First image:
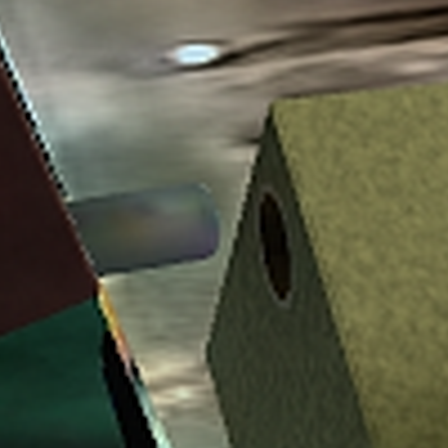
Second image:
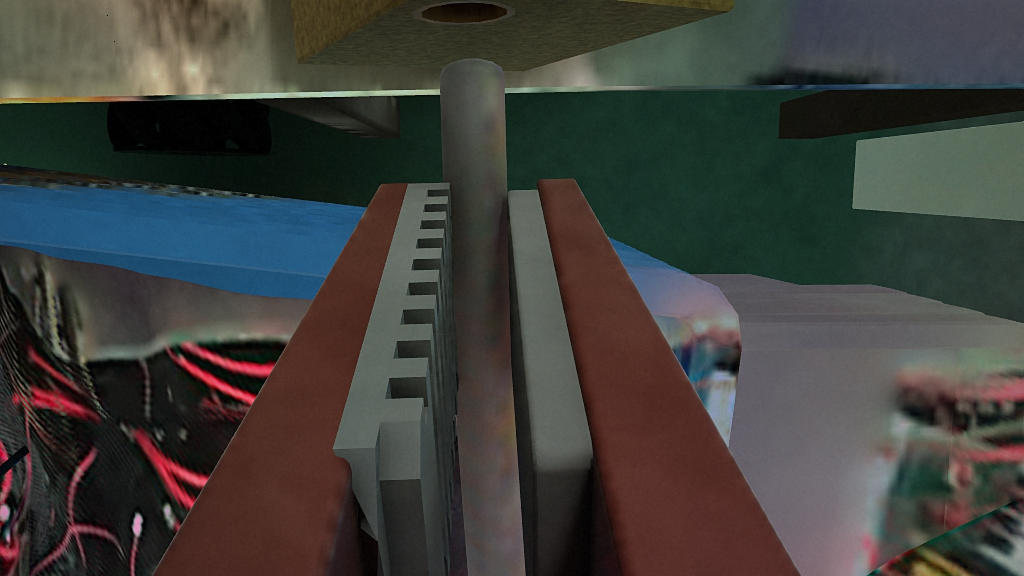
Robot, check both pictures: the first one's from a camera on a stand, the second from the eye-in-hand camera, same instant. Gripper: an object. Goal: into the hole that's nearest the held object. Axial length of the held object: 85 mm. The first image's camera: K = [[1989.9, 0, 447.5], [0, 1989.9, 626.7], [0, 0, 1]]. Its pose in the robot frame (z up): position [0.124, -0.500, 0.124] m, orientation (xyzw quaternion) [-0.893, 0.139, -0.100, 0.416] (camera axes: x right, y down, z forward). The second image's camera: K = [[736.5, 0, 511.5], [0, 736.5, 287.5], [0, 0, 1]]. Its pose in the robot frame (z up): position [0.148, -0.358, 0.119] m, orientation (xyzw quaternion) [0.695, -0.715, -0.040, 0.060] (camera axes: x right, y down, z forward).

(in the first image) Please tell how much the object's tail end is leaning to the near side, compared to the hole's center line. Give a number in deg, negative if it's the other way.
-3
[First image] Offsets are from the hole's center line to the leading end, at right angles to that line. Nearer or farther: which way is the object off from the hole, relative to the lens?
Nearer
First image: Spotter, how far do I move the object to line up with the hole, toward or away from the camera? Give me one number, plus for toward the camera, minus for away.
-2.1 mm
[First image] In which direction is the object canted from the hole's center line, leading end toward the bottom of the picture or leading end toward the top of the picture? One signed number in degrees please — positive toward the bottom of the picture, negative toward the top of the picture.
-4
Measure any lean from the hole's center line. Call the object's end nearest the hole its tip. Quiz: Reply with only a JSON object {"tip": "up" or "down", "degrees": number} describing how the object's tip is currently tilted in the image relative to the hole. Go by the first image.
{"tip": "up", "degrees": 4}
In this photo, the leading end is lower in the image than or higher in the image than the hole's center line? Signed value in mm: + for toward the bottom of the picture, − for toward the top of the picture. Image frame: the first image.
-3.0
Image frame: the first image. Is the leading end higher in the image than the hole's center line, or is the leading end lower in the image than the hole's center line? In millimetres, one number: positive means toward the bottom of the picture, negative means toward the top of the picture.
-3.0
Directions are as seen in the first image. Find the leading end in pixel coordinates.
(217, 216)
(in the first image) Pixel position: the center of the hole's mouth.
(275, 246)
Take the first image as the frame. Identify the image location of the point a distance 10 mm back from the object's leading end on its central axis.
(97, 240)
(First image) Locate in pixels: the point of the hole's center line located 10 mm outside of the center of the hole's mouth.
(158, 261)
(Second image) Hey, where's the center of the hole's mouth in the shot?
(464, 13)
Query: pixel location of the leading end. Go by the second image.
(470, 59)
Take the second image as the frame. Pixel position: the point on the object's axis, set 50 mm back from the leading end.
(496, 525)
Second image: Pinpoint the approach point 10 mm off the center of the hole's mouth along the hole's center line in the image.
(471, 115)
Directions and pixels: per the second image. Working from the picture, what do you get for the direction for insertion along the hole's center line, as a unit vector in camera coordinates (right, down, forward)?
[-0.06, -0.99, -0.14]
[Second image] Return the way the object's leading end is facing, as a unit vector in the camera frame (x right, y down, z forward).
[-0.05, -0.97, -0.23]
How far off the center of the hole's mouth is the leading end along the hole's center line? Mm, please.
5.0 mm
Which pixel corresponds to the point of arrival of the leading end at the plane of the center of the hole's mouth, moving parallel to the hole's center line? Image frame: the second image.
(467, 4)
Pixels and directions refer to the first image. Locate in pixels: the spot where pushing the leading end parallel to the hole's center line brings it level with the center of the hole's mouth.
(276, 209)
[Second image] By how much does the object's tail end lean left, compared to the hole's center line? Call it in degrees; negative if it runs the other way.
0
